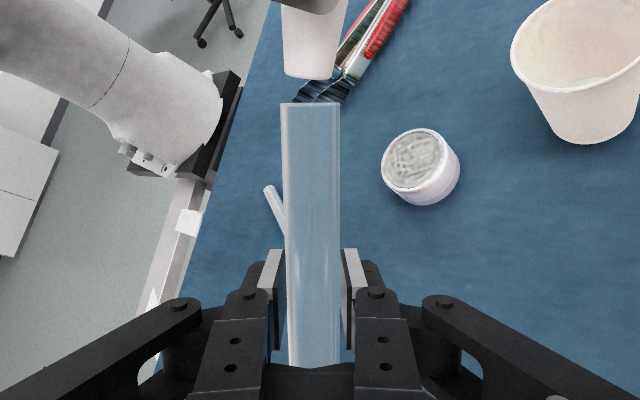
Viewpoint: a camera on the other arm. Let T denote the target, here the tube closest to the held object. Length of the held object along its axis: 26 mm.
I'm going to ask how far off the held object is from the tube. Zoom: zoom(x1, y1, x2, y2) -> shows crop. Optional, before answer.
zoom(220, 0, 360, 140)
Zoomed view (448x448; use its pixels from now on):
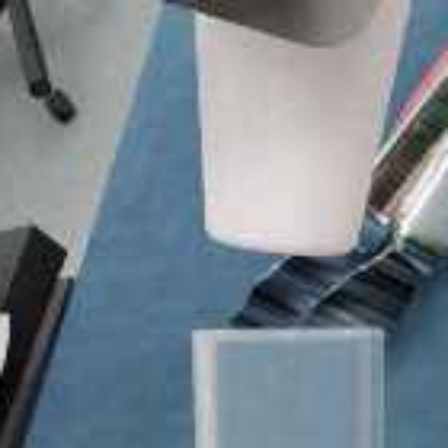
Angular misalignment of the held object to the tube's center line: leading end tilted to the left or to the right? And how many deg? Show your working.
Leading end at (281, 242)
10 mm back along its center line: (290, 136)
If it were straight, that would be at (279, 136)
The difference has a component of 10.5 px to the right
At about 10.21 px/mm, that's 10.5 / 10.21 = 1.0 mm
Its back end leans asin(1.0 / 10) = 6° that way, so its leading end points to the left
So: 6 degrees left
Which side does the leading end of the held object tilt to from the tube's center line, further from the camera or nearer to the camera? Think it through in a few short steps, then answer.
If it were straight, the held object would be seen about 94° from end-on
It's seen about 82° from end-on
Its back end leans 94 - 82 = 12° nearer to the camera, so its leading end points further from the camera
So: further
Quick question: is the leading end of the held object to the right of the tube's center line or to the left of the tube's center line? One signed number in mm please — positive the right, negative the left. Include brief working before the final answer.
Leading end at (281, 242), tube at (288, 329)
Gap along the axis ≈ 8.5 mm
Pushed straight in, it lands at (282, 329)
Its miss has a component of 5.3 px to the left
Scale that way ≈ 9.45 px/mm
Offset = 5.3 / 9.45 = 0.6 mm
So: -0.6
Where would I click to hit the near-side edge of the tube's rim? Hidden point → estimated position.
(288, 329)
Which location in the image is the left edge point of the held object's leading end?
(205, 235)
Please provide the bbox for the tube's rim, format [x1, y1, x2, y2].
[203, 328, 373, 329]
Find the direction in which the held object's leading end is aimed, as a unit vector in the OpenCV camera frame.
[-0.10, 0.90, 0.42]
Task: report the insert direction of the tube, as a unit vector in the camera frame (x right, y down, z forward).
[0.01, 0.97, 0.24]
